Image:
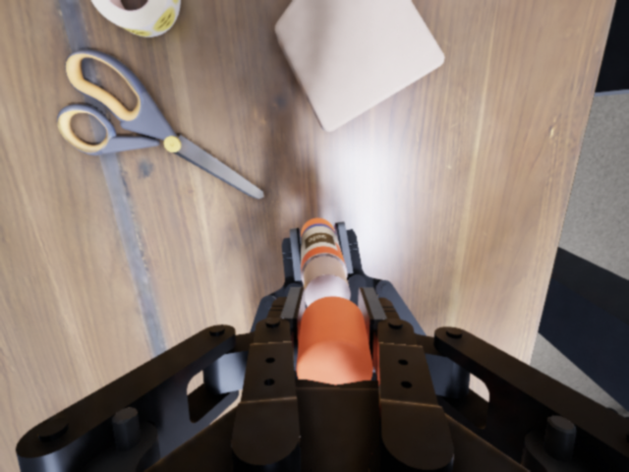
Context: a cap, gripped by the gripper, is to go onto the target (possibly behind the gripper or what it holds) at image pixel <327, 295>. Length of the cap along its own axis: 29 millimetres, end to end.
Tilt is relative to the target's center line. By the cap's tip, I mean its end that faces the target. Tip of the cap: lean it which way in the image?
Left

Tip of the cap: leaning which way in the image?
Right

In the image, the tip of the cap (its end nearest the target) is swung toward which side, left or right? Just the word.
right

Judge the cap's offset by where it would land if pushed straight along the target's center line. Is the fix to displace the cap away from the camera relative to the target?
Yes

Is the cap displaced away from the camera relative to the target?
No
